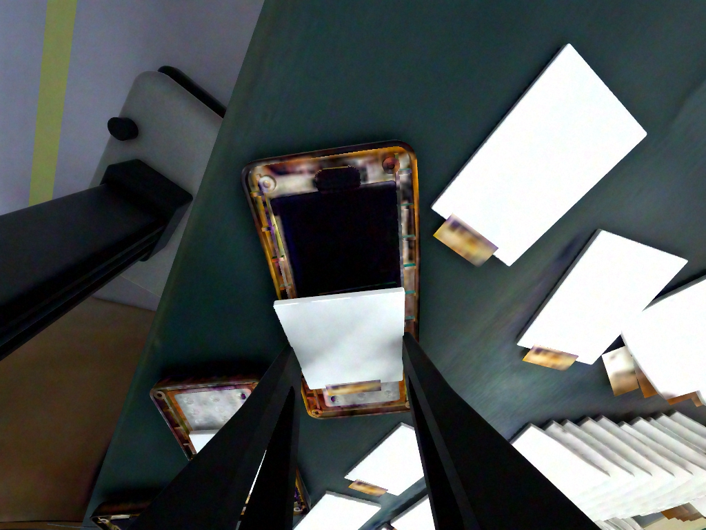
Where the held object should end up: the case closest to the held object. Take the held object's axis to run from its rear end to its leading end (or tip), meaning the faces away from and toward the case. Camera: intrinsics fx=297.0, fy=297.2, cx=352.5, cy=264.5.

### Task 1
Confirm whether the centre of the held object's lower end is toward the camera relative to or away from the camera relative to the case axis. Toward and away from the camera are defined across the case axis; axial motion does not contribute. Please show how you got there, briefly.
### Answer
Leading end at x=348, y=344, case at x=350, y=315
Gap along the axis ≈ 8.7 mm
Pushed straight on, it lands at x=348, y=329
Its miss has a component of 14.3 px away from the camera
Scale that way ≈ 2.0 px/mm
Offset = 14.3 / 2.0 = 7.2 mm
=> away

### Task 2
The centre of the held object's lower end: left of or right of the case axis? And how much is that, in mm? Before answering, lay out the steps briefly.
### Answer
Leading end at x=348, y=344, case at x=350, y=315
Gap along the axis ≈ 8.7 mm
Pushed straight on, it lands at x=348, y=329
Its miss has a component of 2.9 px left
Scale that way ≈ 2.49 px/mm
Offset = 2.9 / 2.49 = 1.2 mm
=> left, 1.2 mm

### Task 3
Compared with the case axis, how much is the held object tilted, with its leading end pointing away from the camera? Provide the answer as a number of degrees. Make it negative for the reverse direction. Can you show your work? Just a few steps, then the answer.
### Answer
If it were straight, the held object would be seen about 42° from end-on
It's seen about 57° from end-on
Its rear end leans 57 - 42 = 15° away from the camera, so its leading end points toward the camera
=> -15

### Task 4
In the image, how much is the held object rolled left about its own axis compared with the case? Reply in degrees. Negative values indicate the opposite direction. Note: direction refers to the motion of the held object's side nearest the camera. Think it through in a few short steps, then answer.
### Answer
Across its leading end, its midline runs from x=294, y=349 to x=402, y=338
Matched to the case, that would run from x=295, y=349 to x=402, y=338
So it's rolled about 1° right
=> -1

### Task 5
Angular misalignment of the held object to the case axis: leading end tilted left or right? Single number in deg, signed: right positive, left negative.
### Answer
-1

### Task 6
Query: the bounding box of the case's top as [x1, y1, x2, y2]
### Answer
[233, 136, 423, 422]

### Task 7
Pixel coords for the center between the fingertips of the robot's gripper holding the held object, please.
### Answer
x=349, y=346

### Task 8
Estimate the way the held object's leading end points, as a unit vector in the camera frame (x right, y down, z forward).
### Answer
[-0.05, -0.67, 0.74]
